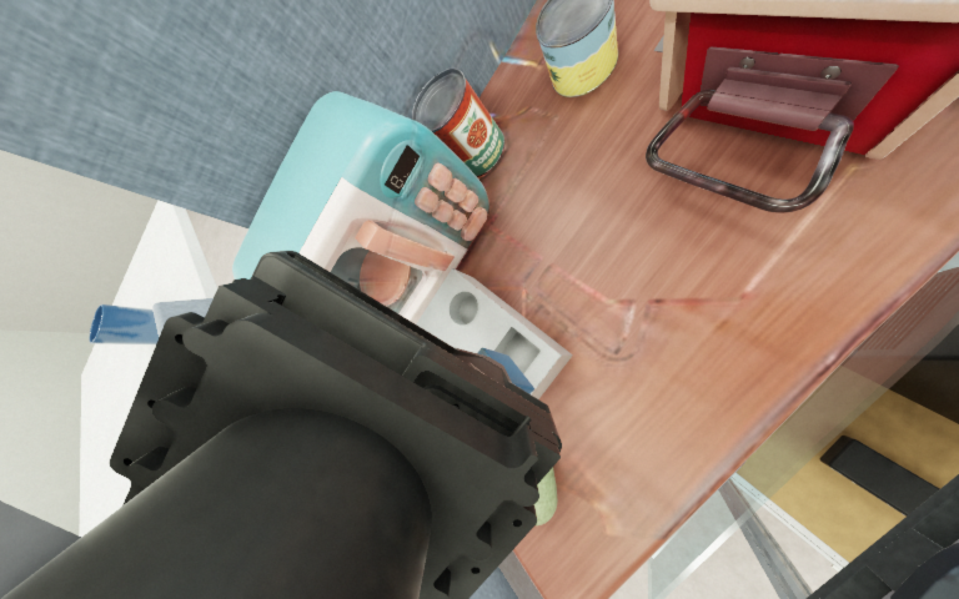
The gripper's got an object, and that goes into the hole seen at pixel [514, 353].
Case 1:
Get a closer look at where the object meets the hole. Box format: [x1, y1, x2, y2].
[420, 300, 600, 480]
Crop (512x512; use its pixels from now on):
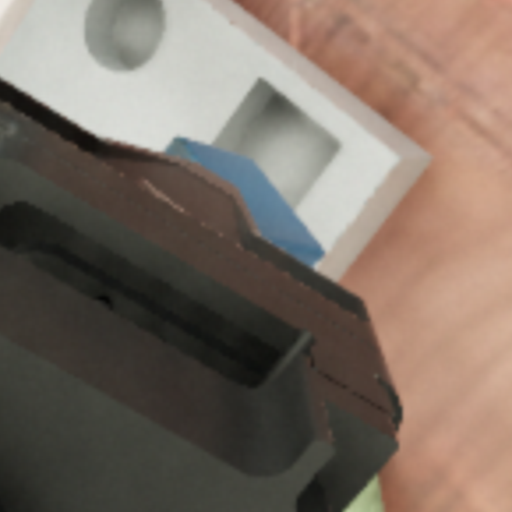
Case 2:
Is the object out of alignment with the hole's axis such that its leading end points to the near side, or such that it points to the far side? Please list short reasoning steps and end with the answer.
If it were straight, the object would be seen about 25° from end-on
It's seen about 34° from end-on
Its tail end leans 34 - 25 = 9° to the far side, so its leading end points to the near side
Final answer: Near side
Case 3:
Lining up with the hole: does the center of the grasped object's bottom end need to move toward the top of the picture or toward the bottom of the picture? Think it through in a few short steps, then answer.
Leading end at (247, 248), hole at (268, 152)
Gap along the axis ≈ 37.0 mm
Pushed straight in, it lands at (301, 235)
Its miss has a component of 85.7 px toward the bottom of the picture
Scale that way ≈ 3.65 px/mm
Offset = 85.7 / 3.65 = 23.5 mm
Final answer: Up
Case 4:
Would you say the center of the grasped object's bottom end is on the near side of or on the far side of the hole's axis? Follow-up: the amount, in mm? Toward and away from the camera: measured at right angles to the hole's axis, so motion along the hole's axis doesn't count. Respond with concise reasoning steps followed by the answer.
Leading end at (247, 248), hole at (268, 152)
Gap along the axis ≈ 37.0 mm
Pushed straight in, it lands at (301, 235)
Its miss has a component of 21.4 px to the near side
Scale that way ≈ 3.31 px/mm
Offset = 21.4 / 3.31 = 6.5 mm
Final answer: 6.5 mm to the near side
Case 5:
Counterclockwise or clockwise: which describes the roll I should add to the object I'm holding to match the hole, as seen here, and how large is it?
Counterclockwise, 5°.
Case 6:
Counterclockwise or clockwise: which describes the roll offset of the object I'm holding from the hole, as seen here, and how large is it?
Clockwise, 5°.
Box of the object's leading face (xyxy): [175, 155, 329, 347]
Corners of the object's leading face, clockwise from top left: (252, 155), (329, 253), (241, 347), (175, 243)
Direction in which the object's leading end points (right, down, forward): [0.62, 0.31, 0.72]
